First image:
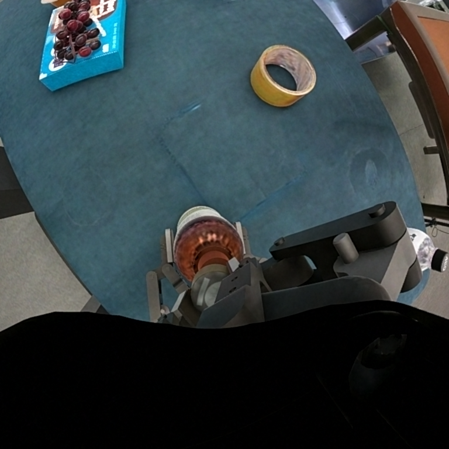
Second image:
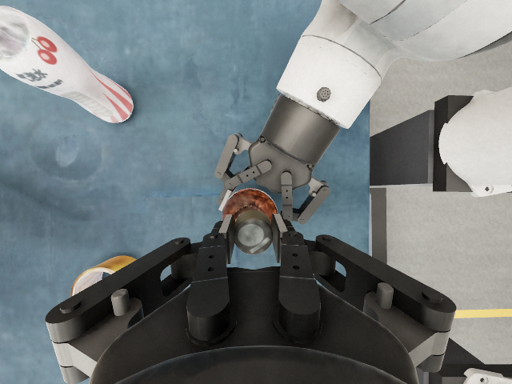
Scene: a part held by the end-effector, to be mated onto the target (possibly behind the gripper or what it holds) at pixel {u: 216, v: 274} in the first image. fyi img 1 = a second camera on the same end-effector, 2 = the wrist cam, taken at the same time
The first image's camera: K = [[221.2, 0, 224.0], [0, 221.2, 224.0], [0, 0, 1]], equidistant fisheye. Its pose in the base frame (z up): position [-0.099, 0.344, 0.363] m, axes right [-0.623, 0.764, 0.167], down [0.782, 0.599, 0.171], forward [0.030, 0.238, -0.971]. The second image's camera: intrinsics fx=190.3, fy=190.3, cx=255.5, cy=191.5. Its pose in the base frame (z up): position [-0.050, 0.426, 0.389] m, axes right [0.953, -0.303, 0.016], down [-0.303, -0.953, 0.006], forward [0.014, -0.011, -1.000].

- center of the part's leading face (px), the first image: (215, 286)
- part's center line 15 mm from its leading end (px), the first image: (216, 294)
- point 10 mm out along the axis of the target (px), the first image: (218, 279)
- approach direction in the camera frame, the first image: [-0.17, -0.17, 0.97]
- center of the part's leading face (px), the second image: (253, 227)
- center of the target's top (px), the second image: (248, 225)
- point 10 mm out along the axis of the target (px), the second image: (248, 227)
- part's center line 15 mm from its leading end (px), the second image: (253, 235)
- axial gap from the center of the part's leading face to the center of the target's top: 15 mm
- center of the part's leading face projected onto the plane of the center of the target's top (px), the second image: (253, 224)
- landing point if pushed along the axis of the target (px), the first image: (212, 277)

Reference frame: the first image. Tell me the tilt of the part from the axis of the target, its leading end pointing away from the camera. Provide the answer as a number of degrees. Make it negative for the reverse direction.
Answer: 11

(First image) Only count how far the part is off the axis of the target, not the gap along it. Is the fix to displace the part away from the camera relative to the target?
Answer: No

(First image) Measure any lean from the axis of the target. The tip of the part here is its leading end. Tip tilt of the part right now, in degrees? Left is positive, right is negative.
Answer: -4°

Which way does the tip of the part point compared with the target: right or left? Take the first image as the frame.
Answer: Right

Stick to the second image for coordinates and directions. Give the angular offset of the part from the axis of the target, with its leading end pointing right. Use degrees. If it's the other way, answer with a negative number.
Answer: -1

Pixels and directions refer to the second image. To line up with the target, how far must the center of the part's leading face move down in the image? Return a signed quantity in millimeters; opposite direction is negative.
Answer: 1
